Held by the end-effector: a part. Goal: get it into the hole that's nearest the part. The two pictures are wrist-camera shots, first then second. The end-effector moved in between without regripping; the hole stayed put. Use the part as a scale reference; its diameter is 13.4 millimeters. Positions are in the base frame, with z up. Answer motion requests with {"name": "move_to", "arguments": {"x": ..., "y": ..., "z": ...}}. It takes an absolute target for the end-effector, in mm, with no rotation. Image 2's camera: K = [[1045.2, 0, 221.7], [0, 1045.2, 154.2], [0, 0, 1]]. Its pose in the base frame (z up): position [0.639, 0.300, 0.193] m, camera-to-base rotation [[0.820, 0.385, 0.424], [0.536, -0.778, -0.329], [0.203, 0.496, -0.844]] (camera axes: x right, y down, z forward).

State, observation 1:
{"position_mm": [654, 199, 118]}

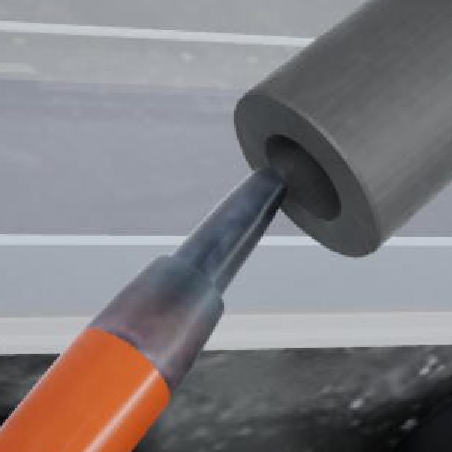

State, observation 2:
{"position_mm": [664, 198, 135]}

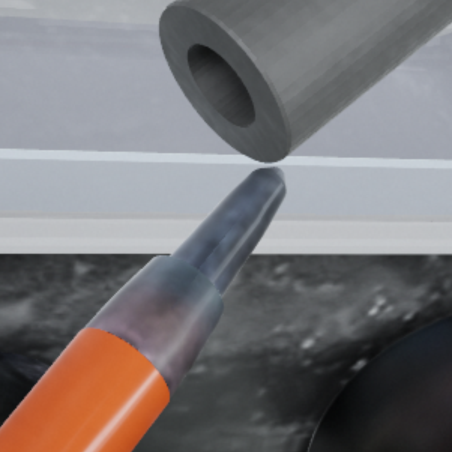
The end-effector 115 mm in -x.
{"name": "move_to", "arguments": {"x": 549, "y": 198, "z": 135}}
